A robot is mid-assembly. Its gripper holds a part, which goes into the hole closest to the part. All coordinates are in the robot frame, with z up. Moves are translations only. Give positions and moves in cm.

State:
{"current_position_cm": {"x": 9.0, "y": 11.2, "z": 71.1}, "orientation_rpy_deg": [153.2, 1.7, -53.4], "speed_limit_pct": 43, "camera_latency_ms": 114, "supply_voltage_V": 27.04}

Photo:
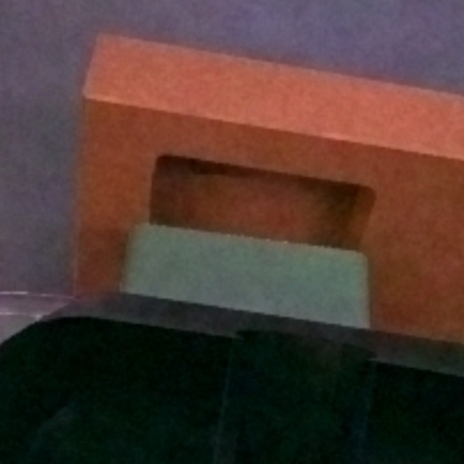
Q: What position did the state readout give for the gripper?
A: {"x": 9.0, "y": 11.2, "z": 71.1}
